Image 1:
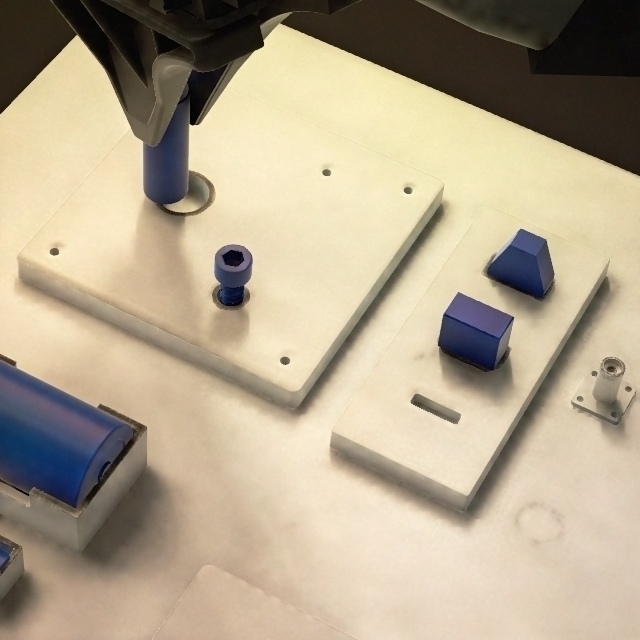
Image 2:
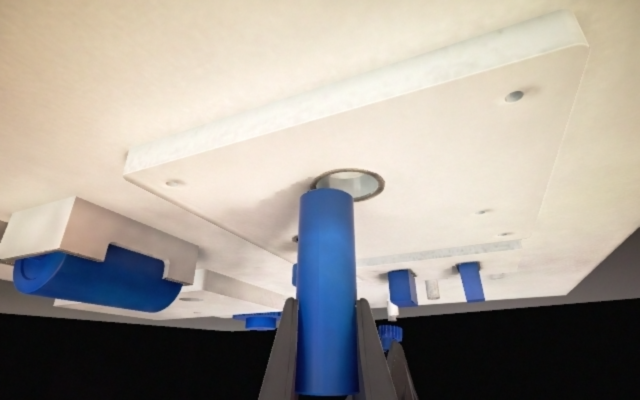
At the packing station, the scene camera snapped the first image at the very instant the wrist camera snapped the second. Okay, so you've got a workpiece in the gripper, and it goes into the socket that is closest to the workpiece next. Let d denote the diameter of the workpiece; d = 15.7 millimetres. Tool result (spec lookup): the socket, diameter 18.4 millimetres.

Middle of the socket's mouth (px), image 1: [182, 193]
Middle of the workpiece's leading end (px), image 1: [165, 188]
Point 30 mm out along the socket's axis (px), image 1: [183, 133]
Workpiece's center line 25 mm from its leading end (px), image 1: [166, 139]
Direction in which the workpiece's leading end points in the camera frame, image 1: [-0.07, 0.61, 0.79]
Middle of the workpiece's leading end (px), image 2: [326, 199]
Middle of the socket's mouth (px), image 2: [347, 187]
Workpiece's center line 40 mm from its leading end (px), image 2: [326, 349]
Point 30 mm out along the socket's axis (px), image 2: [350, 288]
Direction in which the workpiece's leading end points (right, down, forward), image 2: [0.01, -0.91, 0.42]
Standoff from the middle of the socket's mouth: 4.8 mm
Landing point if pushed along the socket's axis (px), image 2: [326, 184]
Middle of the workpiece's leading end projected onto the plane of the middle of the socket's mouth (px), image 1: [165, 197]
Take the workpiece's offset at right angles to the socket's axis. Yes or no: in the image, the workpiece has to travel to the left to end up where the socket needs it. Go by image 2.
No
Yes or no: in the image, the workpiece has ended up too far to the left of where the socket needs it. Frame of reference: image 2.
Yes
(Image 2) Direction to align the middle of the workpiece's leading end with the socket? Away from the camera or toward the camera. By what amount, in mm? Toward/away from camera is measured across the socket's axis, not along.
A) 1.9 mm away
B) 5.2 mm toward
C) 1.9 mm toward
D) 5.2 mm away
A
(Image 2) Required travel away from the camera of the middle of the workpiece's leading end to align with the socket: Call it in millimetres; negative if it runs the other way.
1.9
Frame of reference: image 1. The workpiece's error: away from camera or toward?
Toward the camera.
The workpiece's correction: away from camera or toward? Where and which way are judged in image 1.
Away from the camera.
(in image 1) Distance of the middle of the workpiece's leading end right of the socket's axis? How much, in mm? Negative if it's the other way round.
-6.0
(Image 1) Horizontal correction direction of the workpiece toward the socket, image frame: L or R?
R
